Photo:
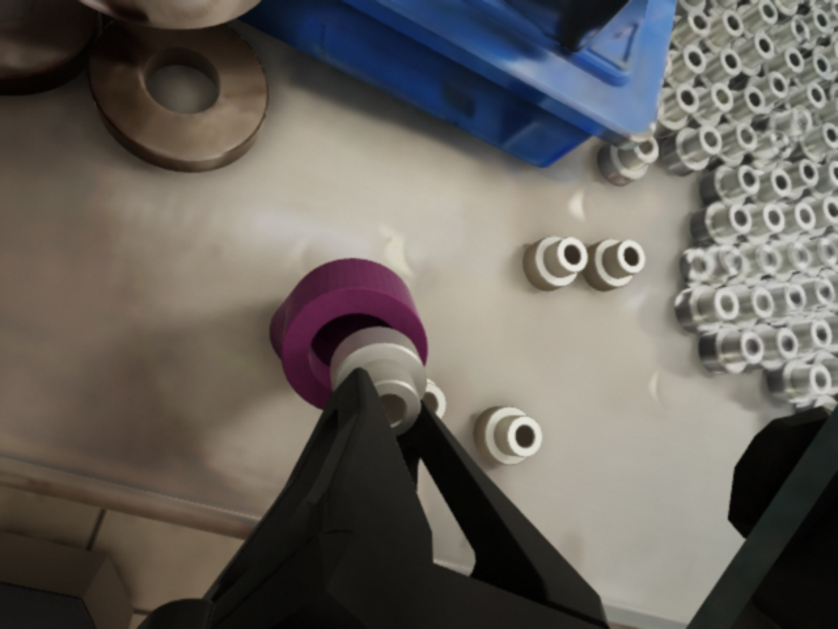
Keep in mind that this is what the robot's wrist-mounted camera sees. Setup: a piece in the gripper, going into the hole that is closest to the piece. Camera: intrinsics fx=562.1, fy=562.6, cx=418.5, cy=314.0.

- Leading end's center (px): [375, 367]
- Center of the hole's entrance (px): [356, 355]
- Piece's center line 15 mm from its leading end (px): [381, 391]
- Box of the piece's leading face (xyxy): [330, 327, 419, 406]
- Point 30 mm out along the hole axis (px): [361, 405]
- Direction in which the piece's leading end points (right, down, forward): [-0.20, -0.39, 0.90]
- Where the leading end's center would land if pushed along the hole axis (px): [372, 351]

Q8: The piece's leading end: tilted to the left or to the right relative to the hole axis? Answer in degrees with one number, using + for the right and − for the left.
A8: -3

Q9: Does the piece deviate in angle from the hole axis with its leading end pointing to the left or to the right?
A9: Left
